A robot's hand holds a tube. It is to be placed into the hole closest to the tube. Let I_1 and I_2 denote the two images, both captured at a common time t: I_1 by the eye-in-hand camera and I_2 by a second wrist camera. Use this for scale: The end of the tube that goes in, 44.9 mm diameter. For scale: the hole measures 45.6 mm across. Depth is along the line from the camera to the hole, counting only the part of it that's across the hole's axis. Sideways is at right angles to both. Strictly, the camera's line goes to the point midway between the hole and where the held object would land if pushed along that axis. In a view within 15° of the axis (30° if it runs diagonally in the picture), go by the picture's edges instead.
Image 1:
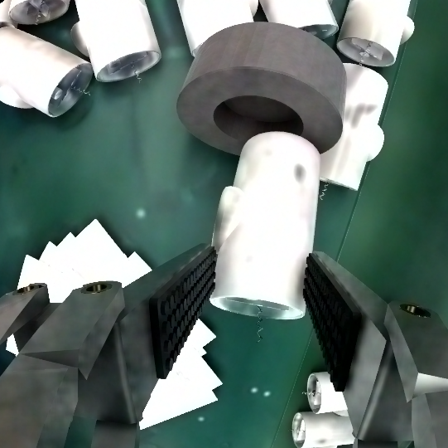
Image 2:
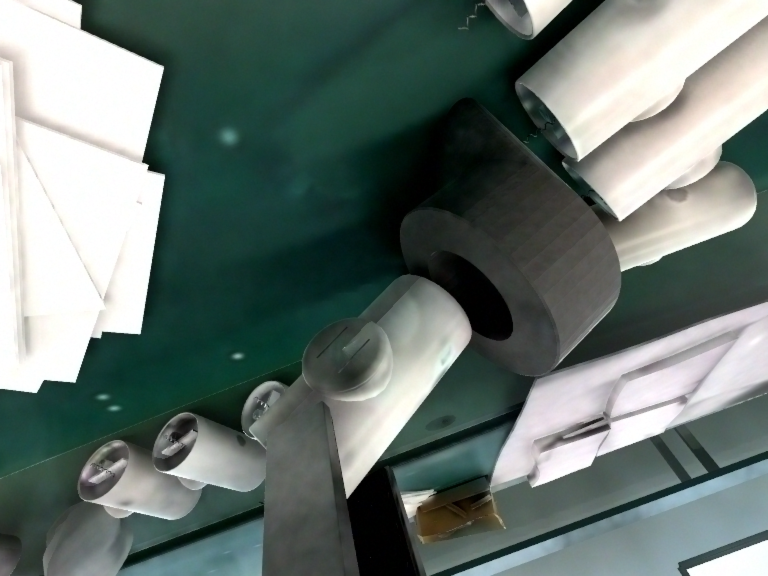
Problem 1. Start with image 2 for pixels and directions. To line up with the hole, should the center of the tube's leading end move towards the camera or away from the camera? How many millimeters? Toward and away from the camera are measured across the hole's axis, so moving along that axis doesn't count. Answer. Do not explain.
27.0 mm towards
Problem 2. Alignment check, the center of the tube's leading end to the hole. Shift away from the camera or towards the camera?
Towards
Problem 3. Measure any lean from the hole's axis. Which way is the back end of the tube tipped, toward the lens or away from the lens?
Toward the lens
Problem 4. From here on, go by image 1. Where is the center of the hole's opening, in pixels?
(258, 123)
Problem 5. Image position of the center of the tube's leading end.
(281, 155)
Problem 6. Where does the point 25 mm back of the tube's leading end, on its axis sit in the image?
(276, 189)
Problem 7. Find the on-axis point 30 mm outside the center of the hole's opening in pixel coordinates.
(247, 171)
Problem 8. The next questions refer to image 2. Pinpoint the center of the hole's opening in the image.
(467, 296)
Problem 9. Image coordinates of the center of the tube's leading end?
(433, 308)
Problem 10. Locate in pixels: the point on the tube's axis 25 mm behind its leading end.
(400, 345)
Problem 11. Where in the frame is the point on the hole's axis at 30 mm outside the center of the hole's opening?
(413, 342)
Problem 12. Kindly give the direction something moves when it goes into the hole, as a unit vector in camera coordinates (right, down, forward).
[0.75, -0.59, 0.29]
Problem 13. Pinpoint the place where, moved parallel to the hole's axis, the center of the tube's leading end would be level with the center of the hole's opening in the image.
(440, 302)
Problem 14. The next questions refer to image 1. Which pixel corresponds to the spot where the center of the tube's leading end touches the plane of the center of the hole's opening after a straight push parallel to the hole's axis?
(282, 149)
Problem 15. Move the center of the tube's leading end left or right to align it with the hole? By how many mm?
15.8 mm left
